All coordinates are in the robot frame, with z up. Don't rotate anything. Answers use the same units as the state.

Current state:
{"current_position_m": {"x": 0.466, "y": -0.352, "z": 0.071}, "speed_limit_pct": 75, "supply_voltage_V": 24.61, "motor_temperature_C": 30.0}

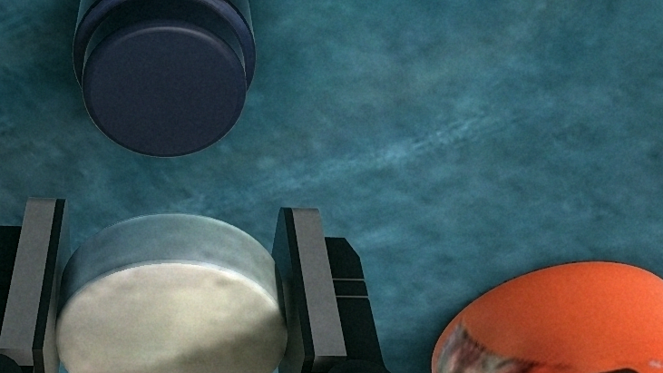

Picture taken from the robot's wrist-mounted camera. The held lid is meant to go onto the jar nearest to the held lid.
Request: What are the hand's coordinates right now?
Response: {"x": 0.466, "y": -0.352, "z": 0.071}
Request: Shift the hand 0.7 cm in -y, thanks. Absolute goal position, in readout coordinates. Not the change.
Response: {"x": 0.466, "y": -0.359, "z": 0.071}
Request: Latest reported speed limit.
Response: 75%
